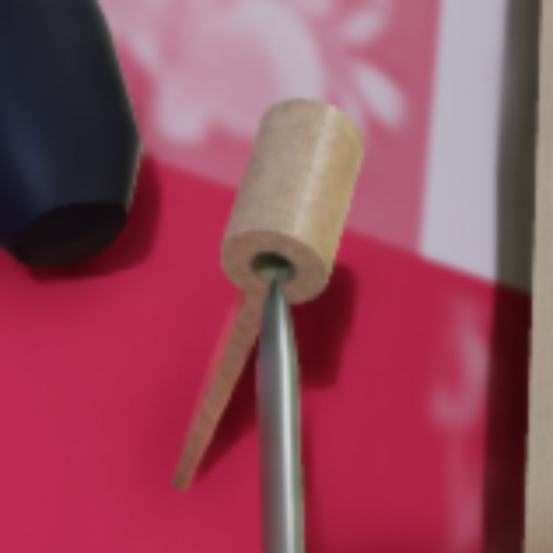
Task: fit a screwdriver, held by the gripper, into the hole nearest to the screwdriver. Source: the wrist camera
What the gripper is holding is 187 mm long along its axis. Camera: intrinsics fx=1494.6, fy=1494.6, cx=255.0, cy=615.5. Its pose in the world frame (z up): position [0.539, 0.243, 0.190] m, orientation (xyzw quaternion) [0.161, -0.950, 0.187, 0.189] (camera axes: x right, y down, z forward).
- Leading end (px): x=275, y=280
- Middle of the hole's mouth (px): x=273, y=267
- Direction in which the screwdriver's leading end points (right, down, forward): [-0.02, -0.90, 0.43]

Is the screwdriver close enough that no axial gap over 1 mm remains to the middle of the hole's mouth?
Yes
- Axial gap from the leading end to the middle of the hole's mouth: 0 mm
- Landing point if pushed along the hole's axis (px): x=275, y=278
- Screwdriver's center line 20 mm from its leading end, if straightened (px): x=232, y=424

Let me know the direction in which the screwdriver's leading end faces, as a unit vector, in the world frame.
[0.22, -0.97, -0.11]

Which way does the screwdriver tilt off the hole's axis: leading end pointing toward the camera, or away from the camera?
Away

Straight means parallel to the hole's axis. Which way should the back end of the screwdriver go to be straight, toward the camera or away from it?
Away from the camera, by 3°.

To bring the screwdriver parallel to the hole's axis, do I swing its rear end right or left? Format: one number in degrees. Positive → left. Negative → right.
+14

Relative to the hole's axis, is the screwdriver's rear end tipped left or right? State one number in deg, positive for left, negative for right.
-14

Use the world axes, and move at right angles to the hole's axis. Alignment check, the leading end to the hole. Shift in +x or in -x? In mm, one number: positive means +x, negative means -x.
+1

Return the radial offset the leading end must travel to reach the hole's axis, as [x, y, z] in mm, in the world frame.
[1.1, 0.0, 1.6]
